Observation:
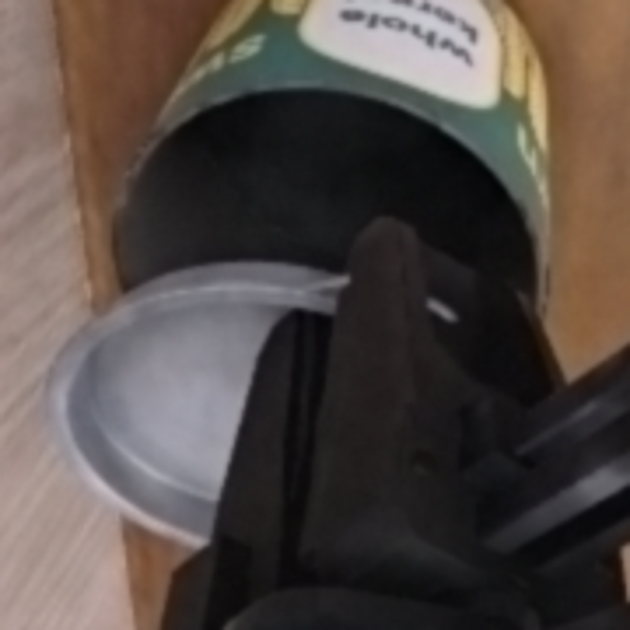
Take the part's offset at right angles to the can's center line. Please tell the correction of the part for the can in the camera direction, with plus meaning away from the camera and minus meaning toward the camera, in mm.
-18.1 mm

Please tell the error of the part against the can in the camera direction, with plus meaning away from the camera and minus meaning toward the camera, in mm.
+18.1 mm

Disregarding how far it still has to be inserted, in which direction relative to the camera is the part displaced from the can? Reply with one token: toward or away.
away

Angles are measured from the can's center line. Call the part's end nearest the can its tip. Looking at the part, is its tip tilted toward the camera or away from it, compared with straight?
toward

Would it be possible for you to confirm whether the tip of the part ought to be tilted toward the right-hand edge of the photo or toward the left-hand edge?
It ought to be tilted toward the right-hand edge.

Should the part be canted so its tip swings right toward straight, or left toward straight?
Right

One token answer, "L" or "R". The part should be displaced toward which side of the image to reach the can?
R

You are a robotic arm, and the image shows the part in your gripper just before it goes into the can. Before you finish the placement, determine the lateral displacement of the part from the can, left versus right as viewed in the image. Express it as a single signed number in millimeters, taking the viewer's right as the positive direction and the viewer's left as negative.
-1.6 mm

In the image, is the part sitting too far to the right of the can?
No
